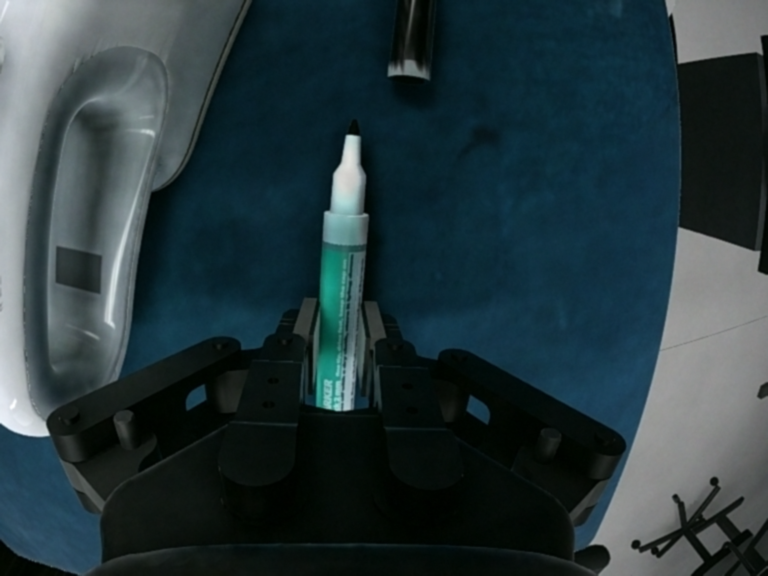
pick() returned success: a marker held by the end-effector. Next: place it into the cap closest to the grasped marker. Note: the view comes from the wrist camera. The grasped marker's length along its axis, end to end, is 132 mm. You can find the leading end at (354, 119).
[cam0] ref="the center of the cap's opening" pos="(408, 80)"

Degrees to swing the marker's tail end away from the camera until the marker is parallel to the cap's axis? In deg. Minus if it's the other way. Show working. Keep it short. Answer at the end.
If it were straight, the marker would be seen about 83° from end-on
It's seen about 83° from end-on
Its tail end leans 83 - 83 = 0°
Answer: 0
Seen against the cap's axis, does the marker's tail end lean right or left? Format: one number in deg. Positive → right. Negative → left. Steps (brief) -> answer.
Leading end at (354, 119)
50 mm back along its center line: (343, 256)
If it were straight, that would be at (343, 255)
The difference has a component of 0.1 px right
At about 2.69 px/mm, that's 0.1 / 2.69 = 0.0 mm
Its tail end leans asin(0.0 / 50) = 0° that way
Answer: 0
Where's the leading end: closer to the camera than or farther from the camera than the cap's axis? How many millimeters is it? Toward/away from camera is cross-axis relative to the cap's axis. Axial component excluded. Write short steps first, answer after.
Leading end at (354, 119), cap at (408, 80)
Gap along the axis ≈ 17.7 mm
Pushed straight in, it lands at (359, 72)
Its miss has a component of 3.6 px closer to the camera
Scale that way ≈ 0.61 px/mm
Offset = 3.6 / 0.61 = 5.9 mm
Answer: Closer, 5.9 mm
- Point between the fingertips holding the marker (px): (339, 329)
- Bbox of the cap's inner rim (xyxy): [391, 76, 425, 84]
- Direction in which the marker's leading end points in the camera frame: [0.09, -0.95, -0.29]
